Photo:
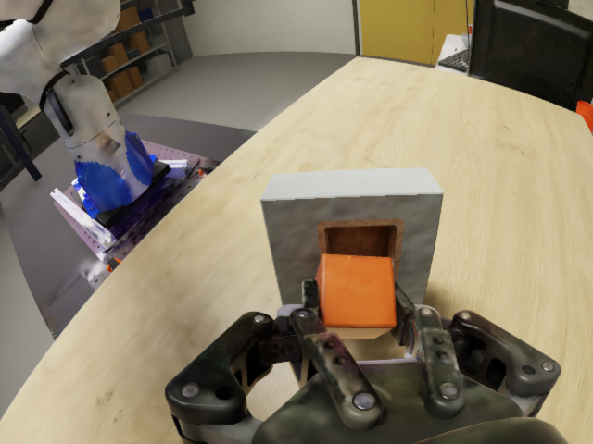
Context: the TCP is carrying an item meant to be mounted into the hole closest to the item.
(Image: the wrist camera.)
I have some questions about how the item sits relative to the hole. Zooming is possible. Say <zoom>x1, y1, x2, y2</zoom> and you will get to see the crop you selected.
<zoom>220, 180, 420, 380</zoom>
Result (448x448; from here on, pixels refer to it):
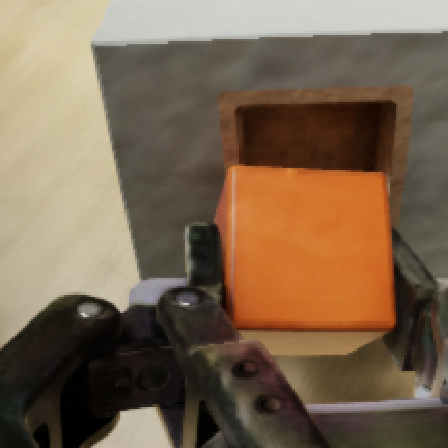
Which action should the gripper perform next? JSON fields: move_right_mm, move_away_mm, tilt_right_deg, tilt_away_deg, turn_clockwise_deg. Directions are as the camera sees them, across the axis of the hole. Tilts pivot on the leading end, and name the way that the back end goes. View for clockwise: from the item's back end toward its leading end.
{"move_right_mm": 6.5, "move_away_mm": 0.1, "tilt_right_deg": 2, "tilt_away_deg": -28, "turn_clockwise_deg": -11}
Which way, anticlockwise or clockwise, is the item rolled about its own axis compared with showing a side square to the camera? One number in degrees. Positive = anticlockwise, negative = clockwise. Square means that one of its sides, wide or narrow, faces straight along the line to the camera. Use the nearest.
-12
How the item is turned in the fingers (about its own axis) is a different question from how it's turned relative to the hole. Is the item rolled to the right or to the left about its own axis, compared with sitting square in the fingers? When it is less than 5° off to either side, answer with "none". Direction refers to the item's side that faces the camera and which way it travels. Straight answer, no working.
none
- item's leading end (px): (293,196)
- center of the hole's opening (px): (316,168)
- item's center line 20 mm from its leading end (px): (294,269)
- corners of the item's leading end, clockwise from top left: (229,161), (388,169), (344,223), (213,217)
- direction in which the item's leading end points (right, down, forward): [0.06, -0.86, 0.50]
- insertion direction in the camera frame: [0.12, -0.53, 0.84]
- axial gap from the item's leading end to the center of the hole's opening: 1.12 cm
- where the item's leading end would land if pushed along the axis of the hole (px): (292,169)
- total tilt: 28°
